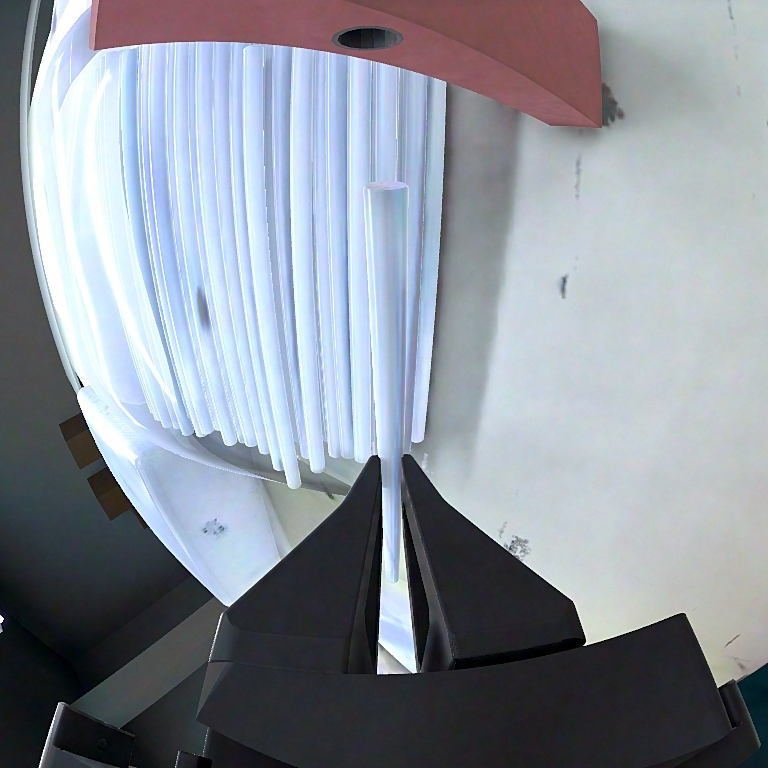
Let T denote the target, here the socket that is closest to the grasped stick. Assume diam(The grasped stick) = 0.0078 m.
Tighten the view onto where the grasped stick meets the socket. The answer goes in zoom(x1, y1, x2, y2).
zoom(150, 0, 590, 440)
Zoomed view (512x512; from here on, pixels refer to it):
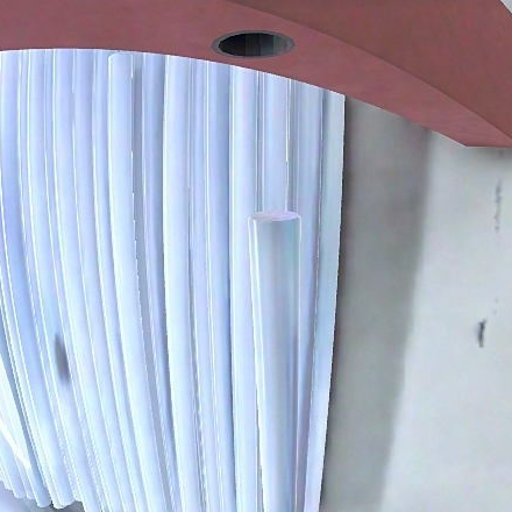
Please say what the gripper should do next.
Tilt the grasped stick's back end 15 degrees to the near side, pivoting on its leading end. Shift the grasped stick 2.5 mm left and 7.3 mm to the near side. Then guide it straight in.
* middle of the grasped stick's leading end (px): (274, 215)
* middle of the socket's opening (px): (253, 45)
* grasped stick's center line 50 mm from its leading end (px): (279, 455)
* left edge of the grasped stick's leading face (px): (247, 216)
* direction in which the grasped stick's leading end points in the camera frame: [-0.02, -0.72, -0.70]
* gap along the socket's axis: 24.7 mm
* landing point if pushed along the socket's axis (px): (271, 62)
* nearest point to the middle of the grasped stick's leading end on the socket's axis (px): (256, 214)
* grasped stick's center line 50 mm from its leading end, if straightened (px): (278, 496)
